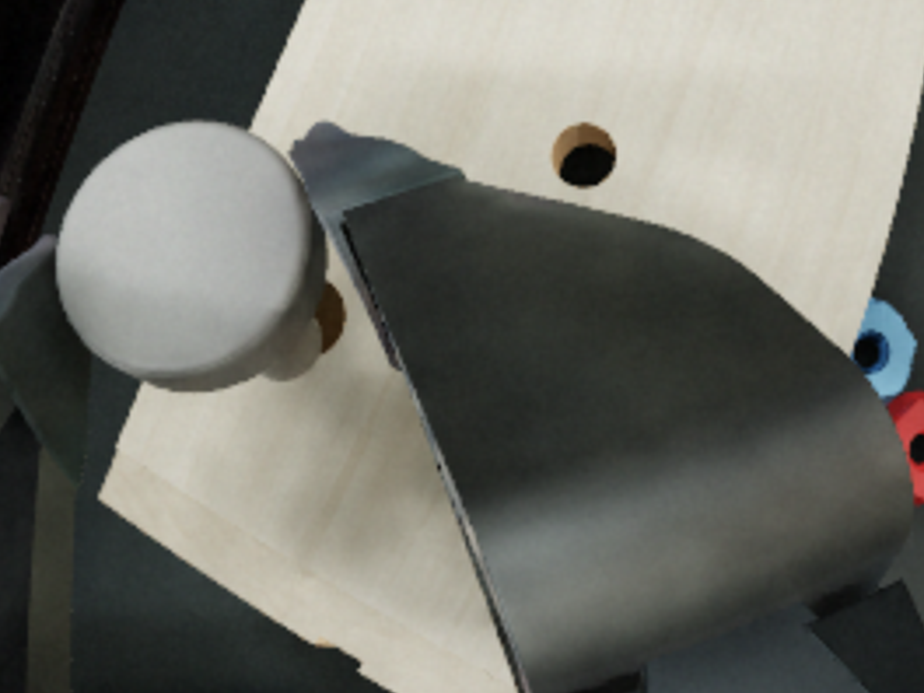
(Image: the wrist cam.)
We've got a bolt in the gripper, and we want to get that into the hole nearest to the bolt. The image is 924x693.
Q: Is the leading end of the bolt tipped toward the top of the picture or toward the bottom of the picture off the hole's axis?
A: Down

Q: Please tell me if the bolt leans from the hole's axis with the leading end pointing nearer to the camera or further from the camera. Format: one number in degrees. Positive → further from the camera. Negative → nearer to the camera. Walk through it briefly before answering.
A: Leading end at (283, 343)
50 mm back along its center line: (187, 252)
If it were straight, that would be at (114, 309)
The difference has a component of 51.1 px nearer to the camera
At about 6.28 px/mm, that's 51.1 / 6.28 = 8.1 mm
Its rear end leans asin(8.1 / 50) = 9° that way, so its leading end points further from the camera
So: 9

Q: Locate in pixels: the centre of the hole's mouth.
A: (307, 317)

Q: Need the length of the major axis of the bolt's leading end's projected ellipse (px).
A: 79

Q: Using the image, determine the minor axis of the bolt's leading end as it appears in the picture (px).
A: 74

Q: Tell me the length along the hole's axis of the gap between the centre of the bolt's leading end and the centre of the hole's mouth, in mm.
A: 10.6

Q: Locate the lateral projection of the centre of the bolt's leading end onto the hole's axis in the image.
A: (283, 310)

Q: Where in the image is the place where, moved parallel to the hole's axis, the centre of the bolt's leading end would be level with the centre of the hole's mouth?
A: (307, 347)

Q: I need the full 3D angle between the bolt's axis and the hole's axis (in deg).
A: 14
